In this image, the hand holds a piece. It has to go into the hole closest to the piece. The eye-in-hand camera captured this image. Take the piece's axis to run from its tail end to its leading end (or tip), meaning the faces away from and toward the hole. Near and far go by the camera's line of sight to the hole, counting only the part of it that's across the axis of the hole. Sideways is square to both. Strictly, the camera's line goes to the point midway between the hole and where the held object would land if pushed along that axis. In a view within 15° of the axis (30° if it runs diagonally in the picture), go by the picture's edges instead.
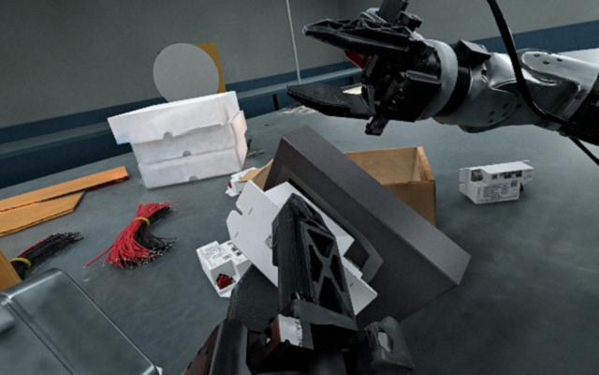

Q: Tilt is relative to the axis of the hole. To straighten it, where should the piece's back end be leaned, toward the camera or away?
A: It should be leaned away from the camera.
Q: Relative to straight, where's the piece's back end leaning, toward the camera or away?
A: It's leaning toward the camera.
